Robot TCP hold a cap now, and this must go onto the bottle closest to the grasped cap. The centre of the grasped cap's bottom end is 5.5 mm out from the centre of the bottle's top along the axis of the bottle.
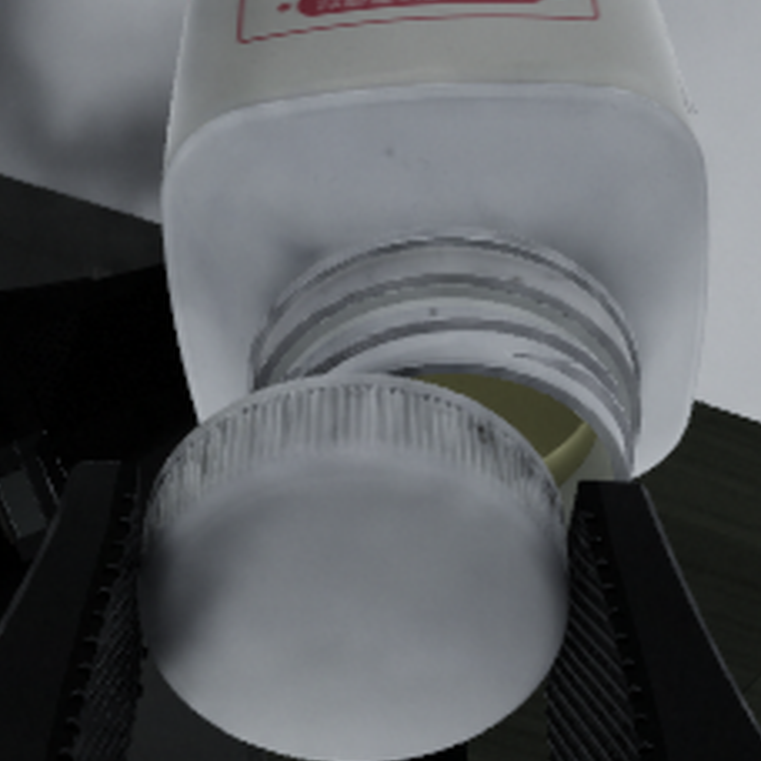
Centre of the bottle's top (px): (447, 500)
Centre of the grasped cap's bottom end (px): (354, 543)
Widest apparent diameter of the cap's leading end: 419 px
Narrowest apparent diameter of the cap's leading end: 317 px
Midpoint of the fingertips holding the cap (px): (354, 540)
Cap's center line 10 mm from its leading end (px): (353, 616)
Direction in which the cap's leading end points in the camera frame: [0.11, -0.60, 0.79]

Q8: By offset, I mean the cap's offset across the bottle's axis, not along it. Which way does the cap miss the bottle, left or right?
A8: left

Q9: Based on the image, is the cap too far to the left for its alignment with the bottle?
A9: Yes

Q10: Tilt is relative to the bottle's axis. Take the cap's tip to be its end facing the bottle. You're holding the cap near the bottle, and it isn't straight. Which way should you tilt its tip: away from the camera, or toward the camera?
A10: toward
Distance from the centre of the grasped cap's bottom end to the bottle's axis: 8.9 mm
